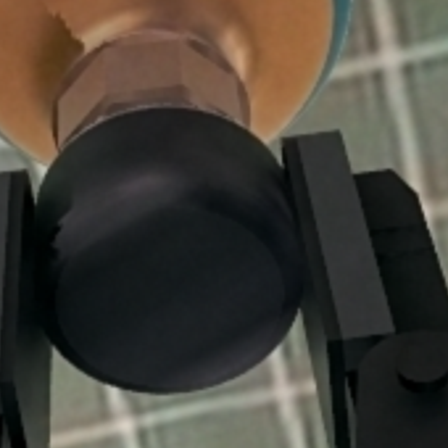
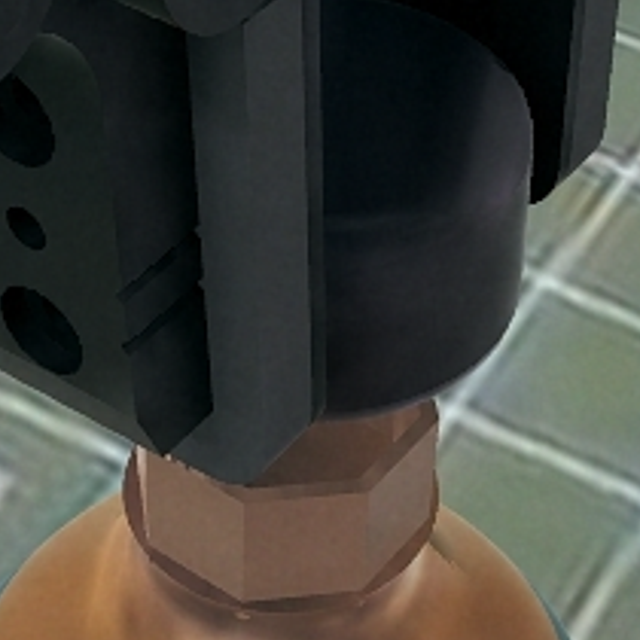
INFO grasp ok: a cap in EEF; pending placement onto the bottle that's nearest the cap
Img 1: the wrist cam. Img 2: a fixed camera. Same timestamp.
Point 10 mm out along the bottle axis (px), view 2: [288, 296]
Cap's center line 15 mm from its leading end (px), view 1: [169, 285]
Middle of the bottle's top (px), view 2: [284, 388]
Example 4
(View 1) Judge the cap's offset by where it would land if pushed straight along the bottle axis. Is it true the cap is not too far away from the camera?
Yes
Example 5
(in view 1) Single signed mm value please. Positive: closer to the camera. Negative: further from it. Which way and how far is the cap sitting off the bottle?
3.0
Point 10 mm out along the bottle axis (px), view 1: [159, 213]
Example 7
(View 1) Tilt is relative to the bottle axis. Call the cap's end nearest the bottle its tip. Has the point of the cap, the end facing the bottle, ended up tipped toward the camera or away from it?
Toward the camera
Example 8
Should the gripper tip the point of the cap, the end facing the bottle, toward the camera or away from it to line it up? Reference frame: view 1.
Away from it
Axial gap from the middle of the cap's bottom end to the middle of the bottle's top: 12.4 mm
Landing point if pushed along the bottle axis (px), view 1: [158, 147]
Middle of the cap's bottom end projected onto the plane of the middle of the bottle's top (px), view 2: [310, 410]
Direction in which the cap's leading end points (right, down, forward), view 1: [-0.07, -0.49, 0.87]
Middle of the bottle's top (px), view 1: [156, 168]
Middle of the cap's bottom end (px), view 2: [316, 295]
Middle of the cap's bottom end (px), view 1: [163, 202]
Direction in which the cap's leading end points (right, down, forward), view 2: [-0.02, 0.74, 0.67]
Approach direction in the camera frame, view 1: [-0.07, -0.43, 0.90]
